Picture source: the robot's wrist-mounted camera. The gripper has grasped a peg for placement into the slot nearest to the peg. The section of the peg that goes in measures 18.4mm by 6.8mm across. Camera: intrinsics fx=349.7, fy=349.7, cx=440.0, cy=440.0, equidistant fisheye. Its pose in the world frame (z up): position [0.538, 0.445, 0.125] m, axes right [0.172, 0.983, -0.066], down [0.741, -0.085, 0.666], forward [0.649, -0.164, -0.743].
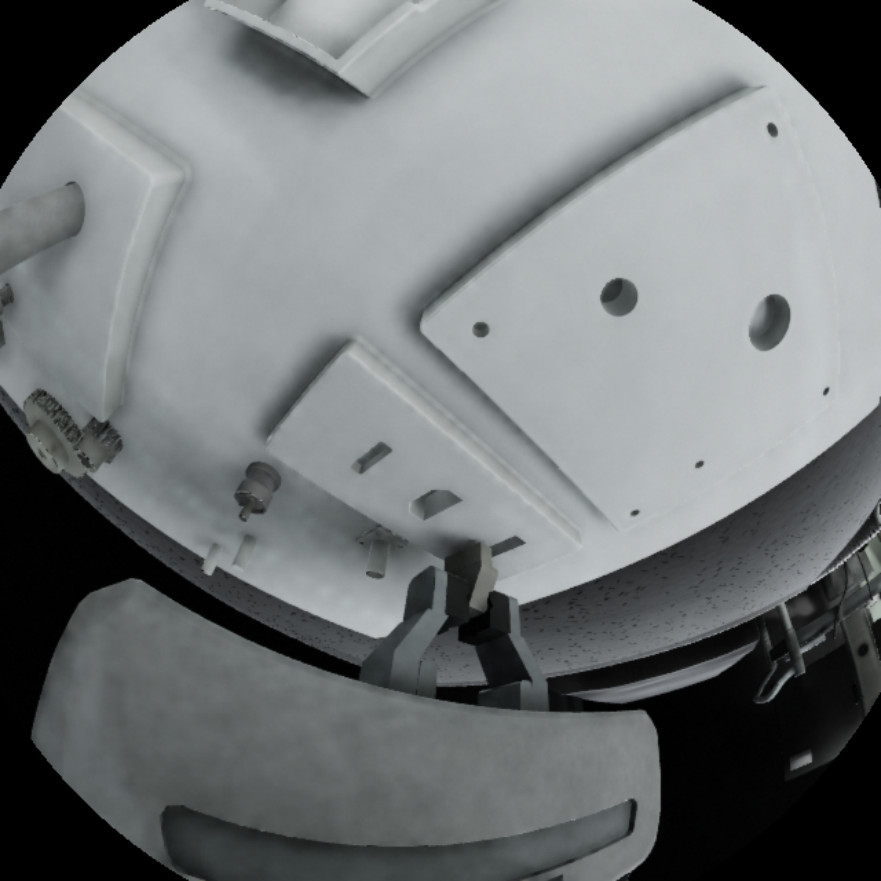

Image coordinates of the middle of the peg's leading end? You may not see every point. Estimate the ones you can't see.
(467, 553)

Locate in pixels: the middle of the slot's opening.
(500, 548)

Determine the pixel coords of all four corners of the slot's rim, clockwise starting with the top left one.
(475, 552), (515, 535), (526, 543), (487, 559)

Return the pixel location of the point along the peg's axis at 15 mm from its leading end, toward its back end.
(467, 587)

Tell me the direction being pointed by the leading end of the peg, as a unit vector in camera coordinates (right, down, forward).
[0.07, -0.62, 0.78]

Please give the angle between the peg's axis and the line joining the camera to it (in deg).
56.9°

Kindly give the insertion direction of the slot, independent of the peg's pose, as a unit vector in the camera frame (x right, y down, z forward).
[0.07, -0.67, 0.74]

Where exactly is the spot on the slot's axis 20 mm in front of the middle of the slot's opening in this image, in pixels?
(502, 594)

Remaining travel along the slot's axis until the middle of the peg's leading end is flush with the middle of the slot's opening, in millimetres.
2.1 mm

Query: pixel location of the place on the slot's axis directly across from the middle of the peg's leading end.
(500, 553)

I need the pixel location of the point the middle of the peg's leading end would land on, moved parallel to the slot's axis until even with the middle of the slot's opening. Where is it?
(468, 548)

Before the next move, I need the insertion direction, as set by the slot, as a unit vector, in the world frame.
[0.00, 0.00, -1.00]

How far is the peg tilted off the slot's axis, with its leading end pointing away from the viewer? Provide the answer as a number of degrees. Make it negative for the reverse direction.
+3.4

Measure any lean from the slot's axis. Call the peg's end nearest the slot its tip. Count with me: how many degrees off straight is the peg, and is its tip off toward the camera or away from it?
3.4 degrees, away from the camera.

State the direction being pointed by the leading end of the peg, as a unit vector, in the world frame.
[0.06, -0.01, -1.00]

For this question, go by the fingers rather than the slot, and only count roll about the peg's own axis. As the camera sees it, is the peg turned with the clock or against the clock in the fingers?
with

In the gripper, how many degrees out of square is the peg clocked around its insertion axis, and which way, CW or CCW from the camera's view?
11.5° CW

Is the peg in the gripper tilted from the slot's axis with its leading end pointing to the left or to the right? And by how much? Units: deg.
Left, 0.3°
